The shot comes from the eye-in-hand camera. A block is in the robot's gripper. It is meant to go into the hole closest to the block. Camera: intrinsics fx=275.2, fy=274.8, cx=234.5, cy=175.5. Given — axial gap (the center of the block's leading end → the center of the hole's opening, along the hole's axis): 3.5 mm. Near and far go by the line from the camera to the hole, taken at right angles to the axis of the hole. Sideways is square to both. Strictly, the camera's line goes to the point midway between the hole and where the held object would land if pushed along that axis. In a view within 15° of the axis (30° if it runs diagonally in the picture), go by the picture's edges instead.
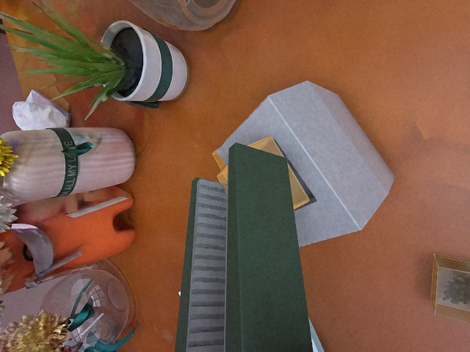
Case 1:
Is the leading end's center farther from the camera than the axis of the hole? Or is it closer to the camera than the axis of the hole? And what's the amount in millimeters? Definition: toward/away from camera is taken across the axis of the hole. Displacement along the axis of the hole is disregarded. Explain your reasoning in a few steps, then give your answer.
Leading end at [270, 181], hole at [273, 181]
Gap along the axis ≈ 3.5 mm
Pushed straight in, it lands at [275, 178]
Its miss has a component of 3.8 px closer to the camera
Scale that way ≈ 1.52 px/mm
Offset = 3.8 / 1.52 = 2.5 mm
Answer: closer, 2.5 mm
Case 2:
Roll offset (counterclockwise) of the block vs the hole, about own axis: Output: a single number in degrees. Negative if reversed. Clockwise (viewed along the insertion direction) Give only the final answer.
+3
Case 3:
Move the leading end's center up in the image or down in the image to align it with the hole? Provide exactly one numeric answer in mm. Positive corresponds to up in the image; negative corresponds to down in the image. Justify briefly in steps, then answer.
Leading end at [270, 181], hole at [273, 181]
Gap along the axis ≈ 3.5 mm
Pushed straight in, it lands at [275, 178]
Its miss has a component of 1.9 px up in the image
Scale that way ≈ 2.17 px/mm
Offset = 1.9 / 2.17 = 0.9 mm
Answer: -0.9
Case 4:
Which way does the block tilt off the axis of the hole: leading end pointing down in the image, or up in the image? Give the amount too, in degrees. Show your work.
Leading end at [270, 181]
10 mm back along its center line: [254, 188]
If it were straight, that would be at [256, 191]
The difference has a component of 3.7 px up in the image
At about 2.34 px/mm, that's 3.7 / 2.34 = 1.6 mm
Its back end leans asin(1.6 / 10) = 9° that way, so its leading end points down in the image
Answer: down, 9°
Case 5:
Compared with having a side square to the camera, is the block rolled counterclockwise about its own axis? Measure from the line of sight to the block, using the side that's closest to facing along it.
yes
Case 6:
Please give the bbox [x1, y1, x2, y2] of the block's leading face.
[238, 134, 311, 222]
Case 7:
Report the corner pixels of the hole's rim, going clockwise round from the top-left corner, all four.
[237, 166], [272, 136], [317, 201], [273, 220]
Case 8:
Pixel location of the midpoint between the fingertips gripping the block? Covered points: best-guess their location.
[235, 177]
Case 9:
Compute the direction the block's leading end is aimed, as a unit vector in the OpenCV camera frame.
[0.75, -0.27, 0.60]
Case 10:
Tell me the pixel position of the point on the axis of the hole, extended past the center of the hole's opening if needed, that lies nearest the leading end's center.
[268, 185]
